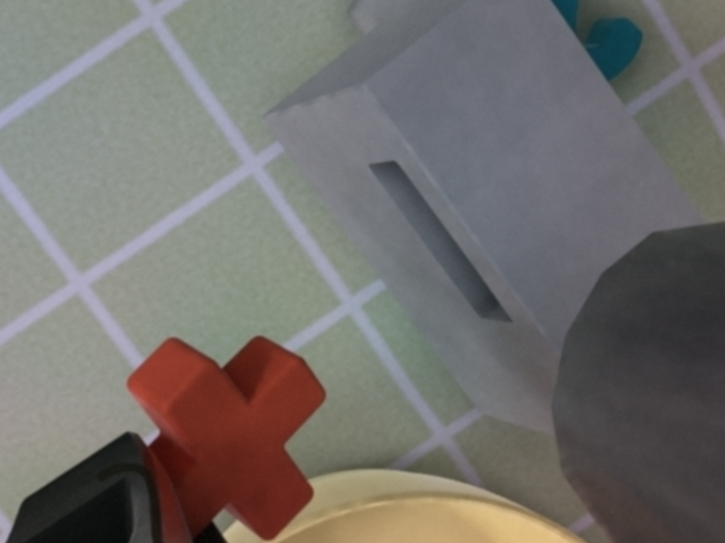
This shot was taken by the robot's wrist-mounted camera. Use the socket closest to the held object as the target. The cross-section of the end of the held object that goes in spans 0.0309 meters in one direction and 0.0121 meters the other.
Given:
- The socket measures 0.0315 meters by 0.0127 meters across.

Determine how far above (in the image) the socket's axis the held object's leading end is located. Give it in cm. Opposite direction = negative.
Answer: 0.03

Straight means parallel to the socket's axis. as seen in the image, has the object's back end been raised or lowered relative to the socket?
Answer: it's been lowered.

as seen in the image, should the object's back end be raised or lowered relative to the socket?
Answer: it should be raised.

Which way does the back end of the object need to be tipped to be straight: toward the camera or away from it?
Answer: The back end needs to be tipped away from the camera.

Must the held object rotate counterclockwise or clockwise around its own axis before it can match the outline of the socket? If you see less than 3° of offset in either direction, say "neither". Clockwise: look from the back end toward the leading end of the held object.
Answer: Counterclockwise
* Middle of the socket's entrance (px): (439, 242)
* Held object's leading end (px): (294, 362)
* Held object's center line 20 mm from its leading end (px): (203, 457)
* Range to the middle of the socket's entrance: 20.0 cm
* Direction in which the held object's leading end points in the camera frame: [0.69, -0.67, 0.26]
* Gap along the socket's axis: 2.97 cm
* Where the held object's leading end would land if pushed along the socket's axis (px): (437, 241)
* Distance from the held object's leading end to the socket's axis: 0.05 cm
